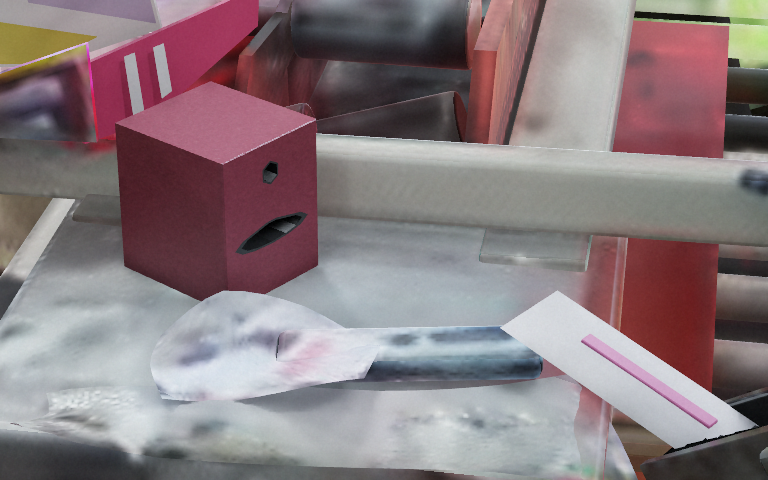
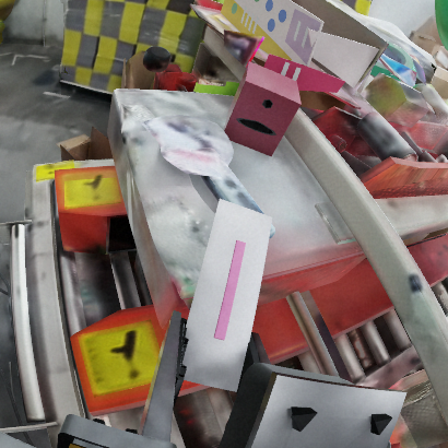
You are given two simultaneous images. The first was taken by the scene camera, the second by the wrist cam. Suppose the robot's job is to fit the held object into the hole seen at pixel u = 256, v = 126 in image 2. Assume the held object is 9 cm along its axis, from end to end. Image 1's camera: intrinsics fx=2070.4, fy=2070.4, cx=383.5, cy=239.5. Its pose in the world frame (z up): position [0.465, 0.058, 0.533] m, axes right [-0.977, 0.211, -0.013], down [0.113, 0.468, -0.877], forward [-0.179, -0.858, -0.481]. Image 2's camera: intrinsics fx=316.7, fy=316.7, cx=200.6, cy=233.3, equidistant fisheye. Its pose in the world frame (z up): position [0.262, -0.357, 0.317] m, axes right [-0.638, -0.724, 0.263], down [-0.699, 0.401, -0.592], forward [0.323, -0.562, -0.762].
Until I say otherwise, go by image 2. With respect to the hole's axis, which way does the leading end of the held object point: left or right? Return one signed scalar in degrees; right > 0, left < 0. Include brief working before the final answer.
Leading end at [246, 208]
50 mm back along its center line: [226, 299]
If it were straight, that would be at [236, 290]
The difference has a component of 8.5 px left
At about 2.27 px/mm, that's 8.5 / 2.27 = 3.7 mm
Its tail end leans asin(3.7 / 50) = 4° that way, so its leading end points right
=> 4

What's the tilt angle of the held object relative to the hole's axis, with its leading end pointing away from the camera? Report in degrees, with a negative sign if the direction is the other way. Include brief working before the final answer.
If it were straight, the held object would be seen about 44° from end-on
It's seen about 58° from end-on
Its tail end leans 58 - 44 = 14° away from the camera, so its leading end points toward the camera
=> -14
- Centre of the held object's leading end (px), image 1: [529, 308]
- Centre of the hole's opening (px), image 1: [272, 231]
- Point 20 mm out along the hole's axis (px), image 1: [315, 249]
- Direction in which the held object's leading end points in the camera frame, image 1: [-0.74, -0.51, 0.43]
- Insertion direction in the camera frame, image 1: [-0.77, -0.30, 0.57]
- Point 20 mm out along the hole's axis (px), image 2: [255, 138]
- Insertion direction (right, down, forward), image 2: [0.18, -0.75, 0.64]
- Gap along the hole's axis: 113.5 mm
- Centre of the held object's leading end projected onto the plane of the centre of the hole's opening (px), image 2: [256, 110]
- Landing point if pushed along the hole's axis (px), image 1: [259, 202]

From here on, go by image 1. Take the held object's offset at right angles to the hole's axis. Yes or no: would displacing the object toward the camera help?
No

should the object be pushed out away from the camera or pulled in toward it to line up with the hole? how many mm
pushed out away from the camera, 12.5 mm
